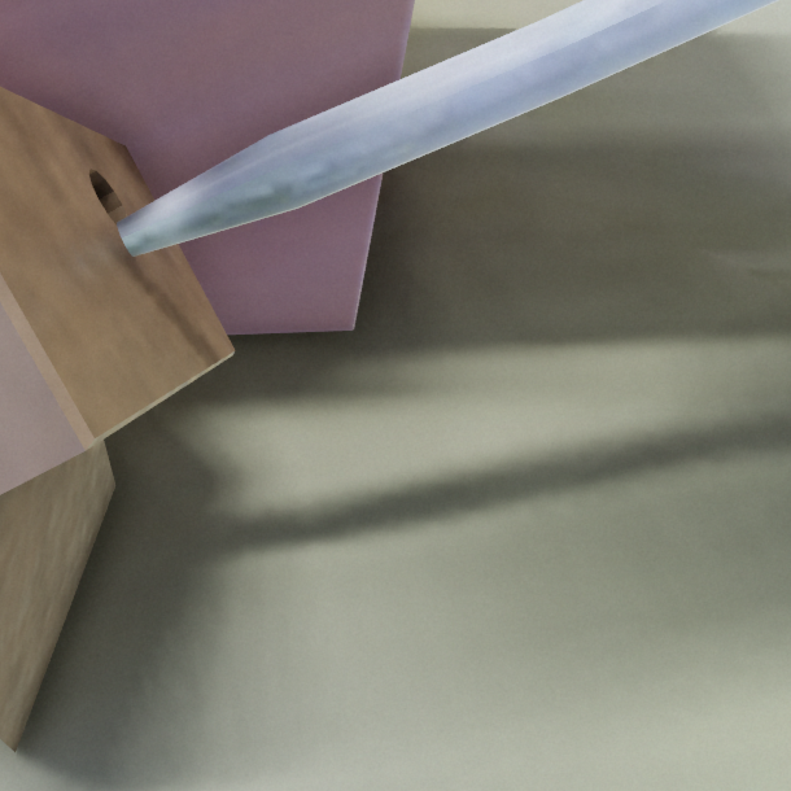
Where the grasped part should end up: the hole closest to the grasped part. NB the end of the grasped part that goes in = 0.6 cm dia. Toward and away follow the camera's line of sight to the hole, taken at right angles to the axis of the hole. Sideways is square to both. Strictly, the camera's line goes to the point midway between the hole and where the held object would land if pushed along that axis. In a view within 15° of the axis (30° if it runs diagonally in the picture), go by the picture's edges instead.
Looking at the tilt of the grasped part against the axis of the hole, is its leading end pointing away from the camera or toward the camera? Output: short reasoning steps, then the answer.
If it were straight, the grasped part would be seen about 75° from end-on
It's seen about 81° from end-on
Its rear end leans 81 - 75 = 6° away from the camera, so its leading end points toward the camera
So: toward

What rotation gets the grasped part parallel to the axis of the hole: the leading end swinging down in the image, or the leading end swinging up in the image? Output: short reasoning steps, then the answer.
Leading end at (125, 240)
30 mm back along its center line: (441, 100)
If it were straight, that would be at (436, 67)
The difference has a component of 32.4 px down in the image
At about 12.37 px/mm, that's 32.4 / 12.37 = 2.6 mm
Its rear end leans asin(2.6 / 30) = 5° that way, so its leading end points up in the image
So: down

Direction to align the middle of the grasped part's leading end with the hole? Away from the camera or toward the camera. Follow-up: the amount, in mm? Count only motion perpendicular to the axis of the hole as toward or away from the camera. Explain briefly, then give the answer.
Leading end at (125, 240), hole at (111, 202)
Gap along the axis ≈ 1.1 mm
Pushed straight in, it lands at (114, 245)
Its miss has a component of 19.3 px toward the camera
Scale that way ≈ 2.81 px/mm
Offset = 19.3 / 2.81 = 6.9 mm
So: away, 6.9 mm

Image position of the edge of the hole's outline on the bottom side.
(131, 235)

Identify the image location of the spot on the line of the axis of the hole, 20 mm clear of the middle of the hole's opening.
(298, 97)

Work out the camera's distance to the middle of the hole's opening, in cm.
8.0 cm

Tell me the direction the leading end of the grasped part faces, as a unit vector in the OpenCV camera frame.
[-0.92, 0.40, 0.02]

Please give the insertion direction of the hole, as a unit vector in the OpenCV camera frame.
[-0.89, 0.45, 0.13]
